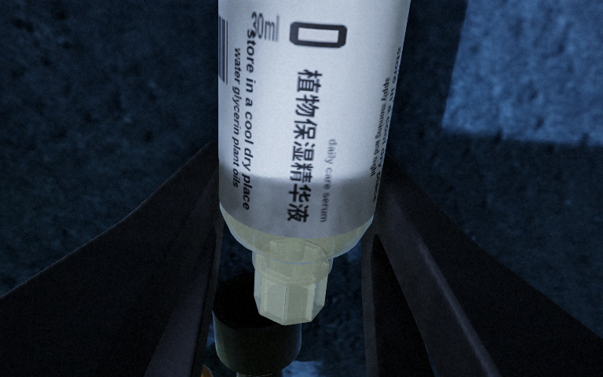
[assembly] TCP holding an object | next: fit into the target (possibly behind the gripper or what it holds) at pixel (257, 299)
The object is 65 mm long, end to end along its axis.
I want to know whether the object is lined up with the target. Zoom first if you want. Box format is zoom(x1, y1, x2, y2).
zoom(190, 17, 550, 377)
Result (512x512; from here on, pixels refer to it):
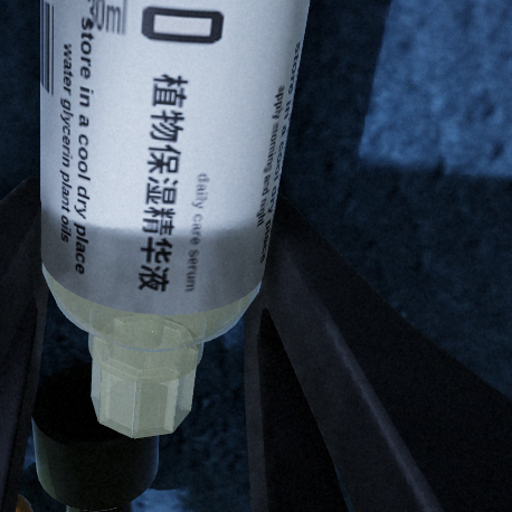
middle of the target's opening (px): (95, 402)
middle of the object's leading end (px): (140, 403)
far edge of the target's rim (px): (96, 367)
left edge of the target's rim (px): (40, 404)
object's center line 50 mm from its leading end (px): (170, 41)
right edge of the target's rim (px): (150, 400)
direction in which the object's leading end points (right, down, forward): [-0.07, 0.87, 0.48]
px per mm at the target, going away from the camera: 4.8
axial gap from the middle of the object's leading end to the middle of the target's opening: 1.5 mm
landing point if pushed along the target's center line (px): (140, 411)

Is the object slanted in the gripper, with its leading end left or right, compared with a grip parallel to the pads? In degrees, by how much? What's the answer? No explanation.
right, 0.3°

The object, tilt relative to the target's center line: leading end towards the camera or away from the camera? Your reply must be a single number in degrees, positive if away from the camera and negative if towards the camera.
-0.3

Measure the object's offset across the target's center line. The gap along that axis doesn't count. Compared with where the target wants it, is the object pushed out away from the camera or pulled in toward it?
Pulled in

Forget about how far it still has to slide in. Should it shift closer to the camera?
No

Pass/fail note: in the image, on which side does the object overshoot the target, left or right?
Right

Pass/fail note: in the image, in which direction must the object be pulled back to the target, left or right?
Left

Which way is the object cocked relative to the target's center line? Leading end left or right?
left

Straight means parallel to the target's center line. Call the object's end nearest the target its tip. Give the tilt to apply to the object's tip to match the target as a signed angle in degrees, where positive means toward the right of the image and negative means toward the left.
+3.7°
